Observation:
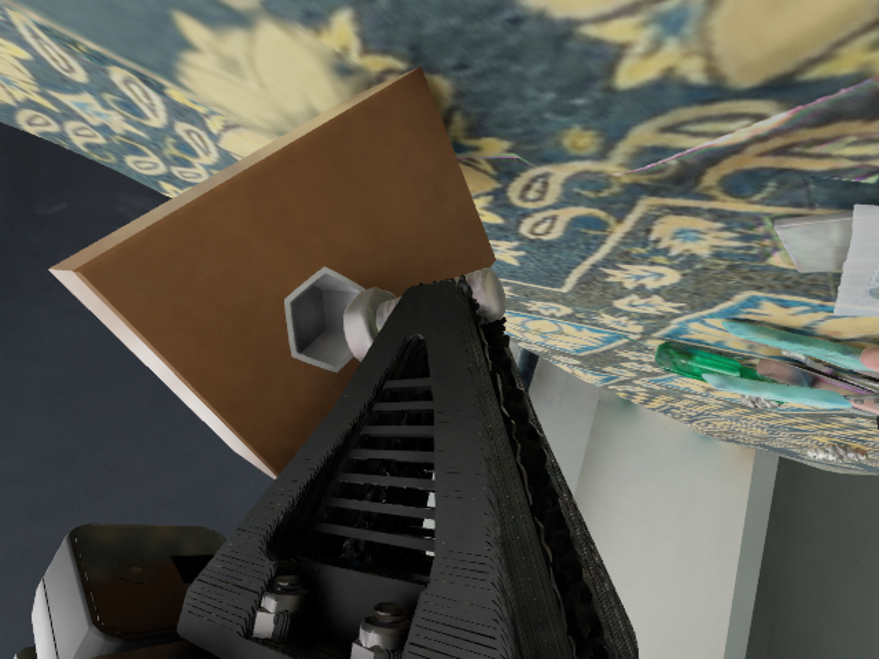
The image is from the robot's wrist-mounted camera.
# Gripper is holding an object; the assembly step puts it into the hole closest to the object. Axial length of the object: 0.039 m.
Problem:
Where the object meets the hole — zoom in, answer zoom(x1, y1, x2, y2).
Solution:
zoom(210, 120, 550, 460)
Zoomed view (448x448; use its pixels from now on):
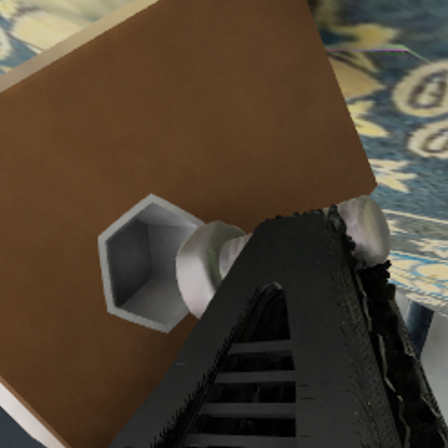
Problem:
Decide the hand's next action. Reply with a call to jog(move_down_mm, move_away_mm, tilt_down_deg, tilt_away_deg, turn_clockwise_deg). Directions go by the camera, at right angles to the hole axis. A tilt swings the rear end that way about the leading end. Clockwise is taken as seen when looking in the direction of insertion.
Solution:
jog(-1.5, -0.9, 21, -11, 0)
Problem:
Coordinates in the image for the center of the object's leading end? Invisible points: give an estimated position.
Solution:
(208, 279)
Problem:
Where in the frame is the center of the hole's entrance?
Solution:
(159, 265)
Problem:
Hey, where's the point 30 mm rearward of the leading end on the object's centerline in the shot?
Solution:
(335, 240)
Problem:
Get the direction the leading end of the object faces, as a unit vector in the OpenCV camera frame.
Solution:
[-0.84, 0.24, 0.50]
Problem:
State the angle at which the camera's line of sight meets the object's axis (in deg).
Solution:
51°
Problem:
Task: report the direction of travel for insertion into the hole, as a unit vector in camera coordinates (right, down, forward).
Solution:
[-0.72, -0.10, 0.69]
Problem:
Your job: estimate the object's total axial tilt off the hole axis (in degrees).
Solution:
23°
